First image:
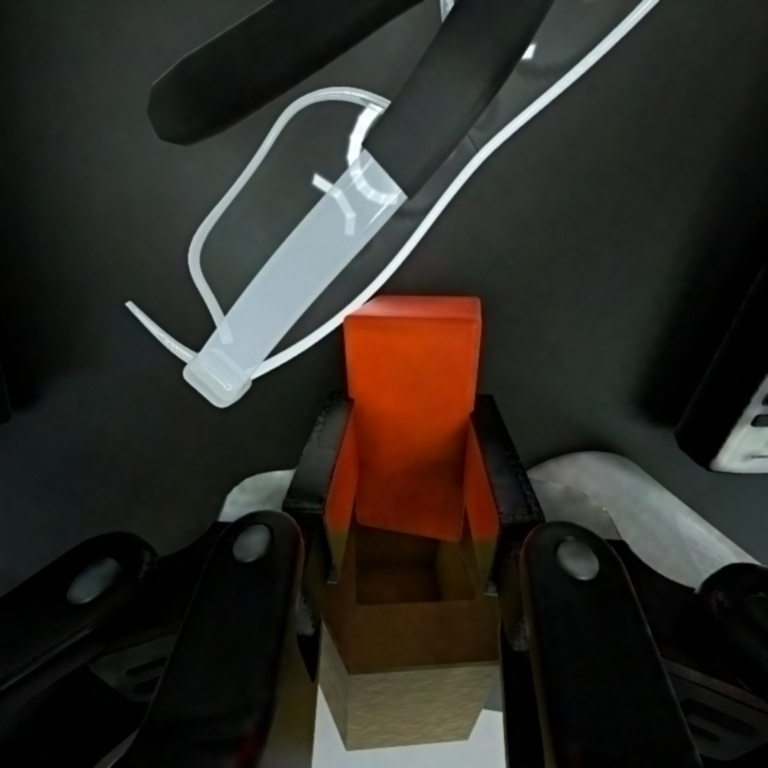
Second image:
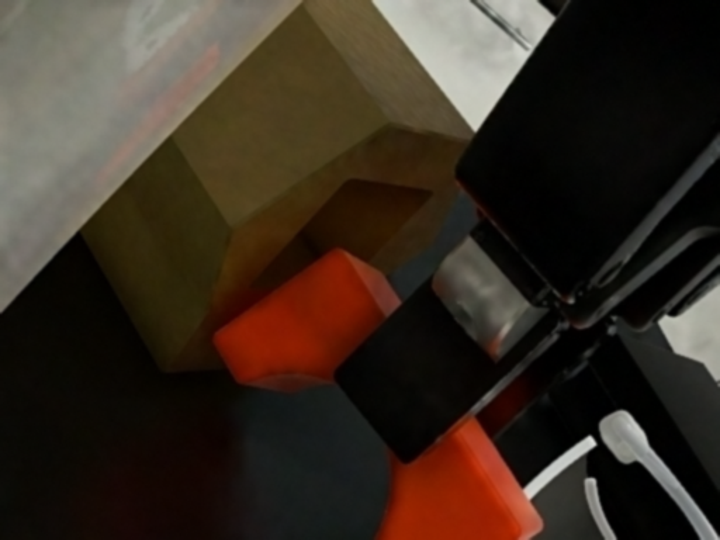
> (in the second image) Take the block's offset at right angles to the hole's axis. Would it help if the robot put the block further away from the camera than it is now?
No

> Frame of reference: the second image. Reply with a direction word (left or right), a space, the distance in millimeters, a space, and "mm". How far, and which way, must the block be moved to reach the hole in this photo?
right 14.1 mm

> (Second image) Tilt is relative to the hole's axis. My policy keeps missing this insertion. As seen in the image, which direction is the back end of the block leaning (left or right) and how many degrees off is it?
Left, 2 degrees

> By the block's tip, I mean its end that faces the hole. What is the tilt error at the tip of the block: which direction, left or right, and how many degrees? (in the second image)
Right, 2°

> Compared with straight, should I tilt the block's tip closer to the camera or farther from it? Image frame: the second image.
Farther from the camera.

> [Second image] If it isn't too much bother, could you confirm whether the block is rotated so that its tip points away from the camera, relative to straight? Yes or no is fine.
No
